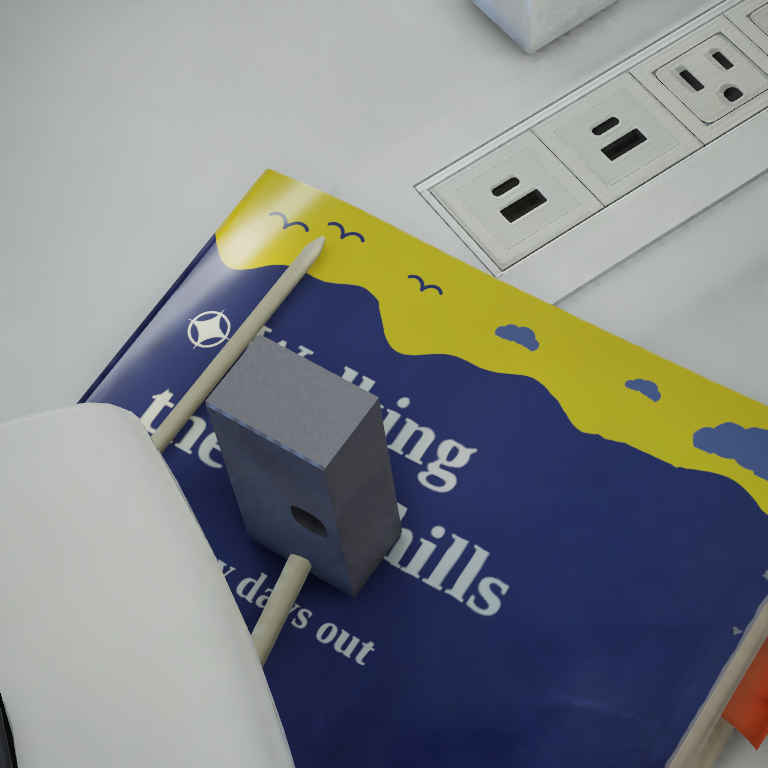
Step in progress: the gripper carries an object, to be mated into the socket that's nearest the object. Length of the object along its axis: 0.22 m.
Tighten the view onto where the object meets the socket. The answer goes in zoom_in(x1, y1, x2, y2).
zoom_in(230, 460, 460, 690)
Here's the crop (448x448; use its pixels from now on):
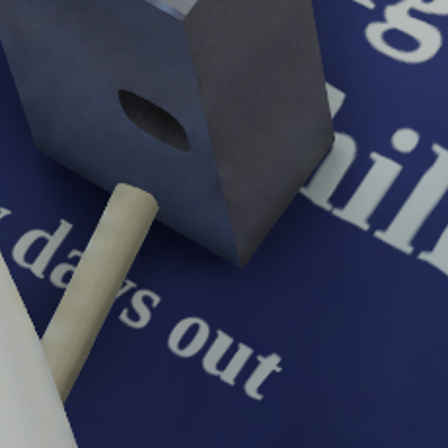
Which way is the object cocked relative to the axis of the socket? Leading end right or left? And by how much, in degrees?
10 degrees left
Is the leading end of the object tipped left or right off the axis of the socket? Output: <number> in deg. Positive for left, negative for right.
10
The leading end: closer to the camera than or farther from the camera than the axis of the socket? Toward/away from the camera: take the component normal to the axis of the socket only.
Farther
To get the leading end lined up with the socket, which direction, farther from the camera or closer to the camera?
Closer
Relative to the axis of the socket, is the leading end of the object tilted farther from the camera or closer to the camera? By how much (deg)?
1 degree closer
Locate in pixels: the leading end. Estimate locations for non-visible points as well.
(139, 194)
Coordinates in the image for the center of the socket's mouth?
(154, 120)
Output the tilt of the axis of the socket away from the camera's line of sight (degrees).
72
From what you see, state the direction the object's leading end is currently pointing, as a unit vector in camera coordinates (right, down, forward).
[0.41, -0.83, 0.37]
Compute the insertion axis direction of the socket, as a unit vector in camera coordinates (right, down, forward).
[0.56, -0.73, 0.39]
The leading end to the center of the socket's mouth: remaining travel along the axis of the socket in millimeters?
8 mm
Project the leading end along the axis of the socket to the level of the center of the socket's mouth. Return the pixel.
(177, 143)
